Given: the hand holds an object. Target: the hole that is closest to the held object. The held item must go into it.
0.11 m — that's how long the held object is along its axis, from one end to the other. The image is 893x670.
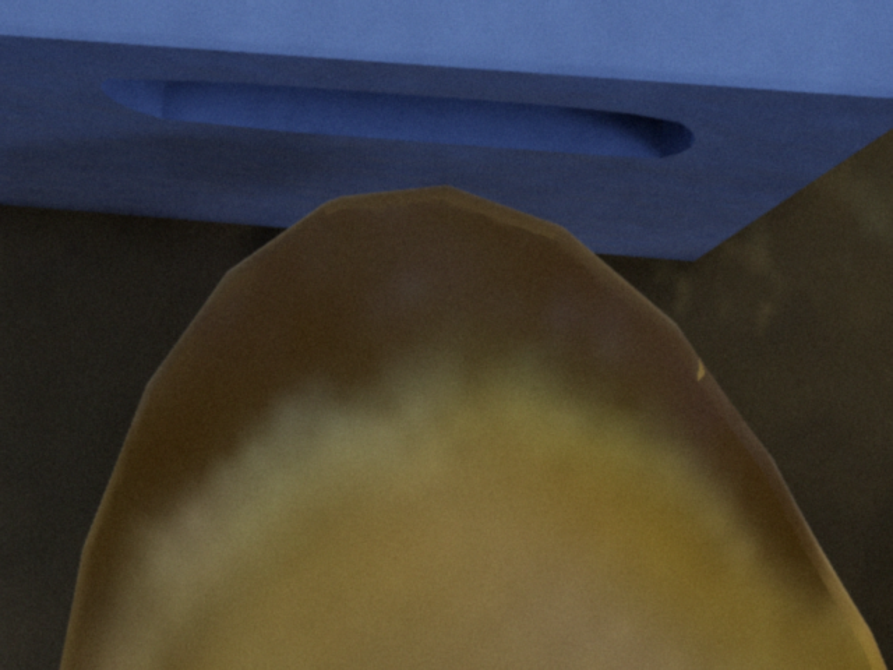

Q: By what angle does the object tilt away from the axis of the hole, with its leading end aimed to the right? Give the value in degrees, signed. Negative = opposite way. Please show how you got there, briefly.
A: Leading end at (393, 191)
30 mm back along its center line: (433, 596)
If it were straight, that would be at (355, 598)
The difference has a component of 78.3 px to the right
At about 13.64 px/mm, that's 78.3 / 13.64 = 5.7 mm
Its rear end leans asin(5.7 / 30) = 11° that way, so its leading end points to the left
=> -11
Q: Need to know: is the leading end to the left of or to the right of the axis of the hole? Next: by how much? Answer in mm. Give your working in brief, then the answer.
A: Leading end at (393, 191), hole at (397, 118)
Gap along the axis ≈ 6.1 mm
Pushed straight in, it lands at (400, 110)
Its miss has a component of 2.5 px to the right
Scale that way ≈ 13.22 px/mm
Offset = 2.5 / 13.22 = 0.2 mm
=> right, 0.2 mm
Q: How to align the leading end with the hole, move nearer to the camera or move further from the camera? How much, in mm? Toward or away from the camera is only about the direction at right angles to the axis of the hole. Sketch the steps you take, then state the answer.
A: Leading end at (393, 191), hole at (397, 118)
Gap along the axis ≈ 6.1 mm
Pushed straight in, it lands at (400, 110)
Its miss has a component of 8.7 px nearer to the camera
Scale that way ≈ 3.34 px/mm
Offset = 8.7 / 3.34 = 2.6 mm
=> further, 2.6 mm
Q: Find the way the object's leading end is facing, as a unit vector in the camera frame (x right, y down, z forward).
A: [-0.10, -0.99, 0.03]
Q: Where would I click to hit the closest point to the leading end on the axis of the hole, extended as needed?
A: (390, 197)
